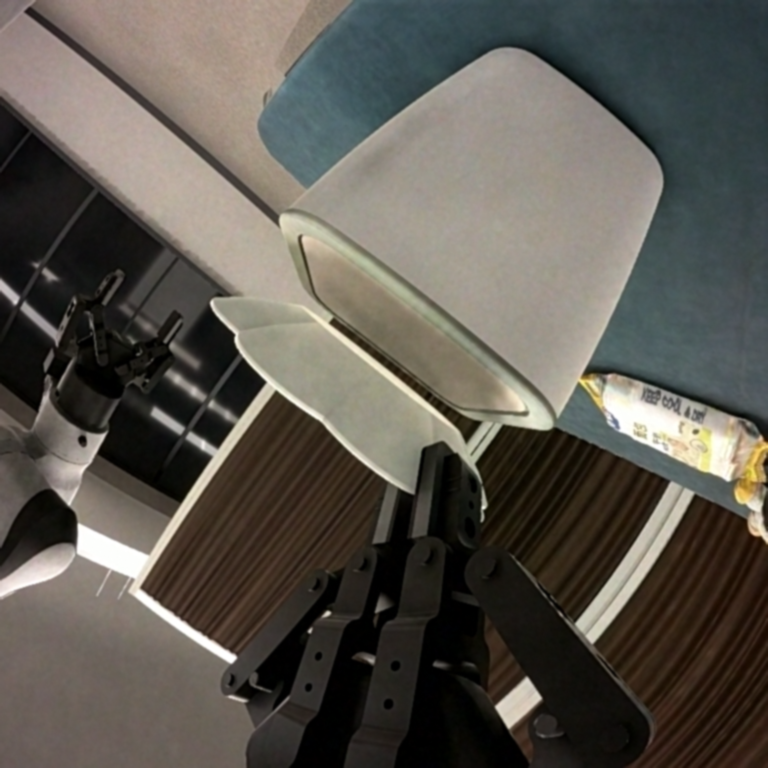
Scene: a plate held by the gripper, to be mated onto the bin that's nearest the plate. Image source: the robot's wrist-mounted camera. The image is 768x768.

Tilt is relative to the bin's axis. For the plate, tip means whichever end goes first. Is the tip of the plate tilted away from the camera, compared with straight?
No
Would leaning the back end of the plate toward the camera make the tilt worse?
No
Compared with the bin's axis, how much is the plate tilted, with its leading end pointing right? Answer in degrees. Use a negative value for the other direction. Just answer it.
1
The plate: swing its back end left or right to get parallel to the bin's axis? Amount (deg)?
right, 1°
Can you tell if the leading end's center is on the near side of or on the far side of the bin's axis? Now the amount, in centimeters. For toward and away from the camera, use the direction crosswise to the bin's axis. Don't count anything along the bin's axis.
Can't tell exactly from this view: probably between 0.10 cm to the near side and 0.90 cm to the far side. I'd look again from closer, or from another side.
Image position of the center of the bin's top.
(399, 341)
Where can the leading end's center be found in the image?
(380, 367)
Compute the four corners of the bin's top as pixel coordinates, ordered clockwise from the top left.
(266, 191), (579, 437), (463, 418), (304, 295)
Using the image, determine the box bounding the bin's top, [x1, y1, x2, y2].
[266, 191, 579, 437]
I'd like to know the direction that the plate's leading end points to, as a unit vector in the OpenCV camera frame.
[0.63, -0.78, -0.06]
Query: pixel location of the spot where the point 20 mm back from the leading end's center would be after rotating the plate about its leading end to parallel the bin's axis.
(356, 399)
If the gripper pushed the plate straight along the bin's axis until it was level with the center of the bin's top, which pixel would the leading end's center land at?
(398, 344)
